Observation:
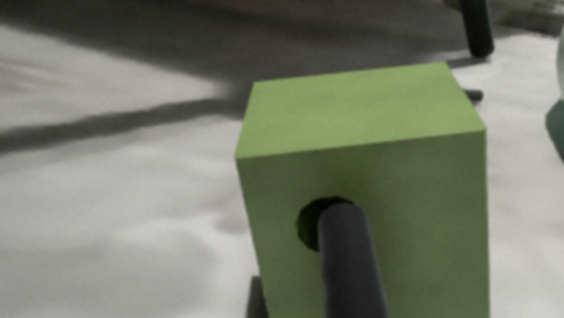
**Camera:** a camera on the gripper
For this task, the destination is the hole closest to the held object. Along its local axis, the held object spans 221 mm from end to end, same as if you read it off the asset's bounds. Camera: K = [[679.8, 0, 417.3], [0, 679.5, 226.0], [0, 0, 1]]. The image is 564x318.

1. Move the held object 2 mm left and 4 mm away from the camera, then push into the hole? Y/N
Yes. It's already straight, so go ahead.
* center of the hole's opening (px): x=330, y=225
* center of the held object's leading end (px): x=343, y=222
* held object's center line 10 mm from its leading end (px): x=345, y=260
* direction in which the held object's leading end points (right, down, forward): [-0.12, -0.47, 0.87]
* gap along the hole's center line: 6 mm
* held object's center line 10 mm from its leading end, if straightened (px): x=346, y=260
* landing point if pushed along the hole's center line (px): x=341, y=201
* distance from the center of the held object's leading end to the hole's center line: 4 mm
